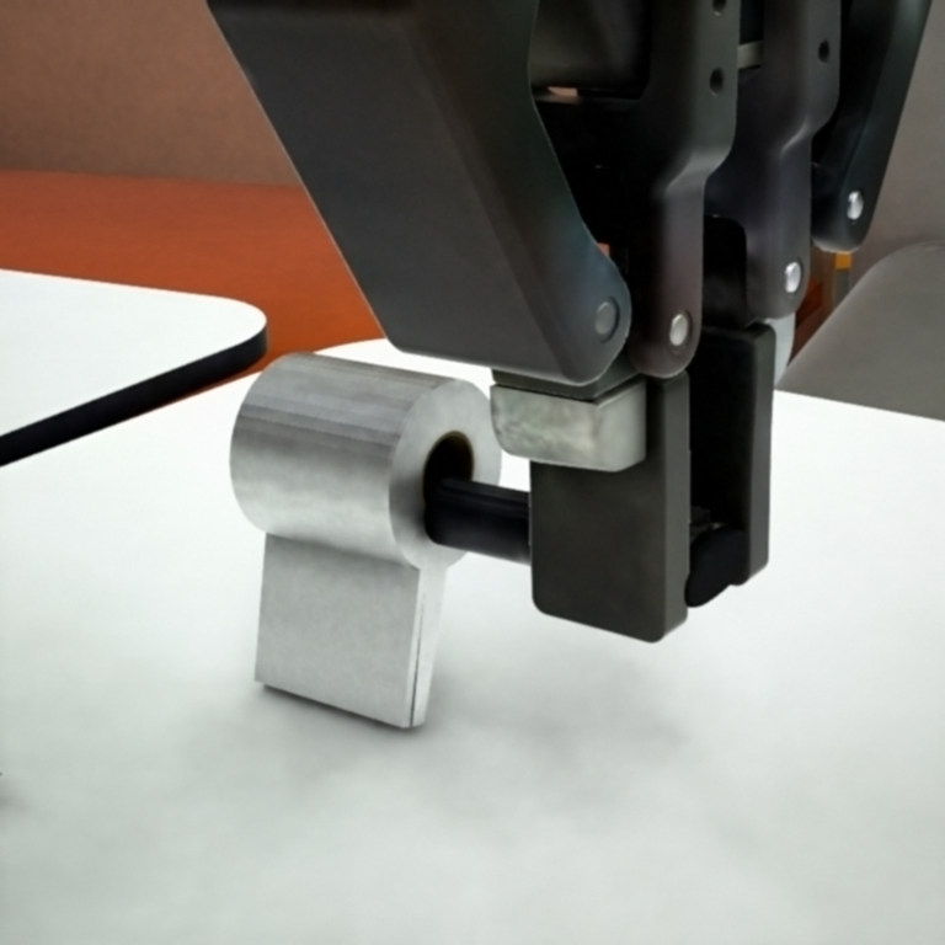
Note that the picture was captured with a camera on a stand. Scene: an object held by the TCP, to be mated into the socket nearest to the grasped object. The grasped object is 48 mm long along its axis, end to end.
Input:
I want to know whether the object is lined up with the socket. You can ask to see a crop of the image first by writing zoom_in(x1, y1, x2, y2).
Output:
zoom_in(380, 360, 650, 630)
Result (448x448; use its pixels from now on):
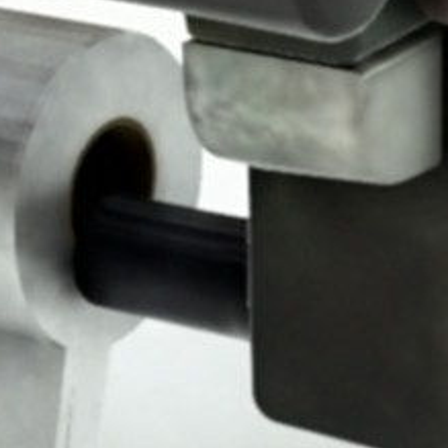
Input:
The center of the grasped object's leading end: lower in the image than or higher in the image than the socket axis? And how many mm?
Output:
lower, 5.2 mm
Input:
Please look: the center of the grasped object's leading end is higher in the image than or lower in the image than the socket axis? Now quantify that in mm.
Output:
lower, 5.2 mm
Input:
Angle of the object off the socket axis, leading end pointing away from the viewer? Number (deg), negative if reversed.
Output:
+1
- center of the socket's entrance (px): (112, 192)
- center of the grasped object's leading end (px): (105, 248)
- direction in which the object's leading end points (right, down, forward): [-0.81, -0.16, 0.56]
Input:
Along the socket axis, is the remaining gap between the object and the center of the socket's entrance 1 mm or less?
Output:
yes
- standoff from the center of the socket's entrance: 0.2 mm
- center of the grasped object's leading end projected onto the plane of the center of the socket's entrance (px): (103, 248)
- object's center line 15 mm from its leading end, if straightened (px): (241, 279)
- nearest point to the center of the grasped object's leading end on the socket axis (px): (114, 193)
